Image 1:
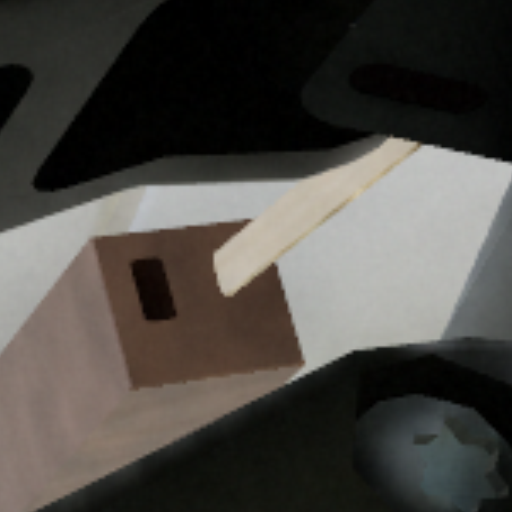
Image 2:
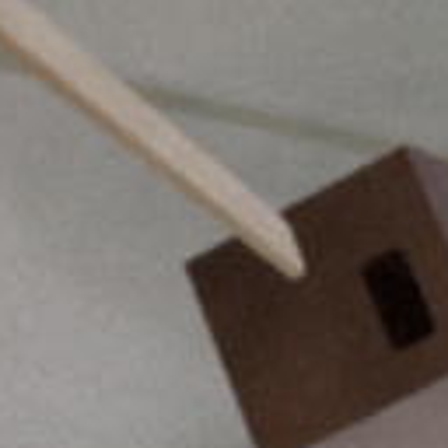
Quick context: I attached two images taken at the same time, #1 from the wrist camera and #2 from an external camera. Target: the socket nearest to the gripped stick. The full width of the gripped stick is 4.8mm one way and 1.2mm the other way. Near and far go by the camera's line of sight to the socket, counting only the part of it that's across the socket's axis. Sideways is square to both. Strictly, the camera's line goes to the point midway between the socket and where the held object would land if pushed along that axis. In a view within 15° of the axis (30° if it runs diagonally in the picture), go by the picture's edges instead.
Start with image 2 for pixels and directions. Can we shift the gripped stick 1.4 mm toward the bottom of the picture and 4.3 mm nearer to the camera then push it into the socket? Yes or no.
No. Swing the gripped stick's tail end 10 degrees toward the bottom of the picture, pivoting on its leading end. Then make that move, and push it straight in.
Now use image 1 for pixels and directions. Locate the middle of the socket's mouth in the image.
(153, 289)
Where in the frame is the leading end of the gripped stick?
(222, 274)
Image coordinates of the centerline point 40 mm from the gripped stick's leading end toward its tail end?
(348, 172)
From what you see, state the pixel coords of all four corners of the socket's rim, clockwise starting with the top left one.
(128, 260), (161, 256), (178, 318), (145, 322)
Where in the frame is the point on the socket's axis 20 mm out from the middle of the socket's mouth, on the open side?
(217, 213)
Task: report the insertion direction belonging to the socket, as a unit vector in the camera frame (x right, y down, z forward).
[-0.42, 0.46, 0.78]
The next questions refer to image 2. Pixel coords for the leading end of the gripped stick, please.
(290, 250)
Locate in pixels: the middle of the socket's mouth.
(397, 298)
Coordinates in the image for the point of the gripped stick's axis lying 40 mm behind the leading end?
(41, 48)
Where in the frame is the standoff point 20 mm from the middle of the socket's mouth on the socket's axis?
(296, 272)
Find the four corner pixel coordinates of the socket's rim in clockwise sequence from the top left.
(358, 266), (400, 244), (437, 331), (394, 354)
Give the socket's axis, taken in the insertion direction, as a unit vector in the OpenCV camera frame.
[0.34, 0.26, 0.90]
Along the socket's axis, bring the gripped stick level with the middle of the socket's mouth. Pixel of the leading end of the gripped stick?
(351, 268)
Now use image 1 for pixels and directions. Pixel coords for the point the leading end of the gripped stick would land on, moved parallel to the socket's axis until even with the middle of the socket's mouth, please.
(182, 319)
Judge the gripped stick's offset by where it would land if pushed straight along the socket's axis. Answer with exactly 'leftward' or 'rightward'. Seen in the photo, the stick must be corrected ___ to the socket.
leftward
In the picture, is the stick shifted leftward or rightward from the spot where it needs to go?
It's shifted rightward.
